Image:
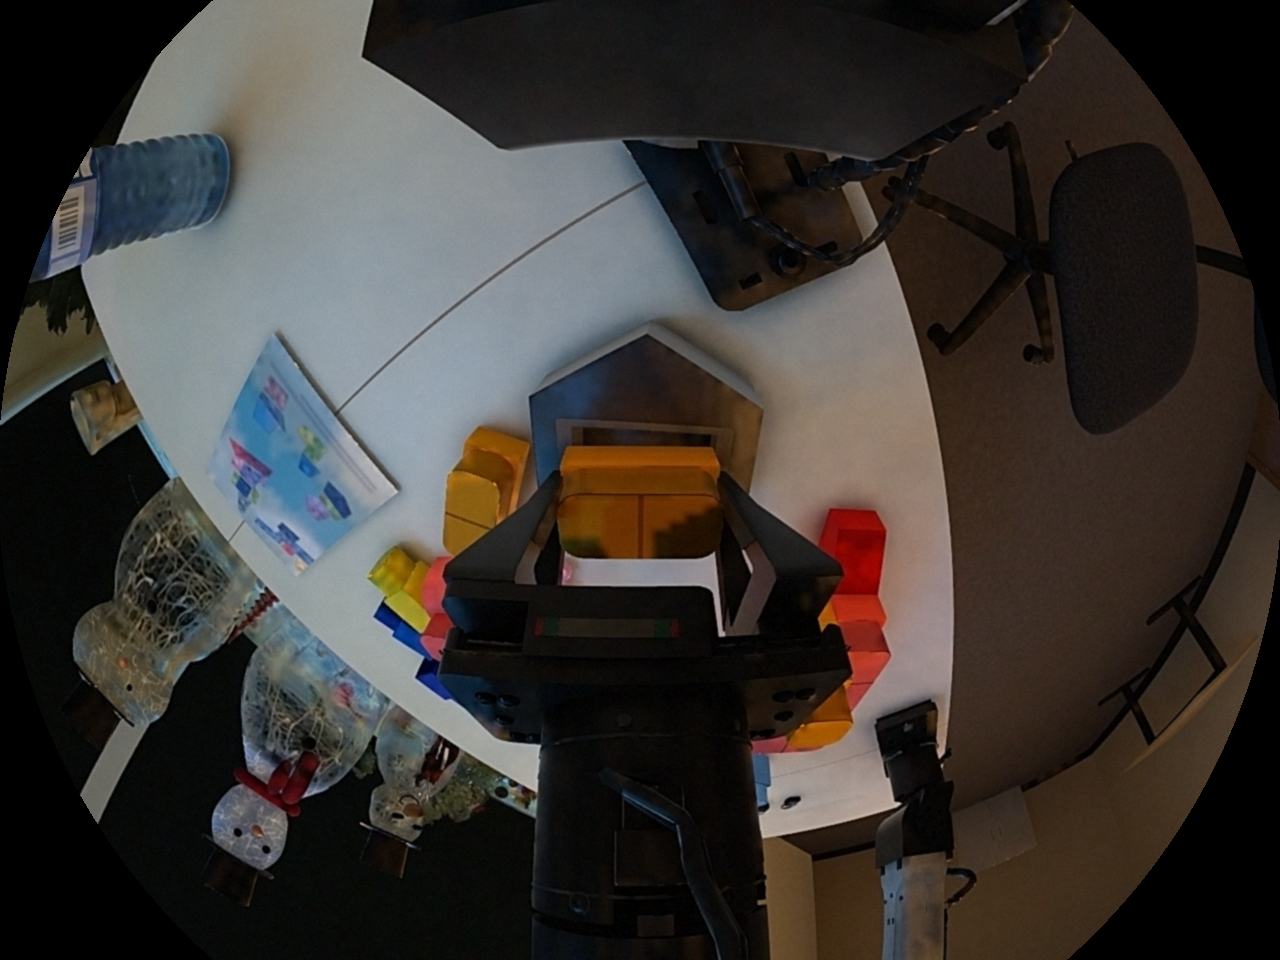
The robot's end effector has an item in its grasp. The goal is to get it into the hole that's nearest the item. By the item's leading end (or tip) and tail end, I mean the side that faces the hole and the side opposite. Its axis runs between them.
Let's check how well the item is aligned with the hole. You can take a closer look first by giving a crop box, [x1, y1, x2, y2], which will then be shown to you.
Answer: [470, 320, 720, 570]
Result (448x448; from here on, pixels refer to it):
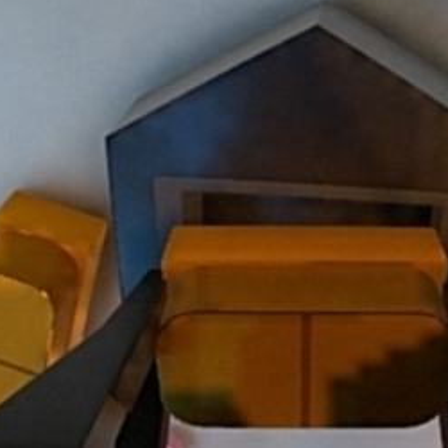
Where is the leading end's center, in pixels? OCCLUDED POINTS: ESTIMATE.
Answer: x=303, y=283
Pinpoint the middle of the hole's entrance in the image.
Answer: x=309, y=255
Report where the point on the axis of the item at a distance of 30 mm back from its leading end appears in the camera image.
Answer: x=305, y=349
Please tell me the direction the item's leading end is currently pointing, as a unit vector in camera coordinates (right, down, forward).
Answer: [-0.01, -0.46, 0.89]
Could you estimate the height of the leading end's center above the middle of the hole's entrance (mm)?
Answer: 7 mm
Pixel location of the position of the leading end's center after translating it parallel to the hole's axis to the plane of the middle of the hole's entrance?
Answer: x=306, y=268
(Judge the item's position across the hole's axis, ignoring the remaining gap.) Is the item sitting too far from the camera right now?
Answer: Yes
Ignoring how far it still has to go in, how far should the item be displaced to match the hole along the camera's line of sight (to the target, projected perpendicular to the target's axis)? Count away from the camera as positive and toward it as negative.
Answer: -4 mm
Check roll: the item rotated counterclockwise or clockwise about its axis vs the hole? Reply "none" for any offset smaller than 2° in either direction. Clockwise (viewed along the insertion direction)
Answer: none
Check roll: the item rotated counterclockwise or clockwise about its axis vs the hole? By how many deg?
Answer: counterclockwise, 1°
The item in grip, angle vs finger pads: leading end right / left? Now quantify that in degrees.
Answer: right, 1°
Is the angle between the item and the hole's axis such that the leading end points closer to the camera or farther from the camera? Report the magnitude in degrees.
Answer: farther, 5°
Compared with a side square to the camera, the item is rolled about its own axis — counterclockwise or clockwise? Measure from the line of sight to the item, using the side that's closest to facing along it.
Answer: clockwise
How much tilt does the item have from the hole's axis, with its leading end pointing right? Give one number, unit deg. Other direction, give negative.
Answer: -5
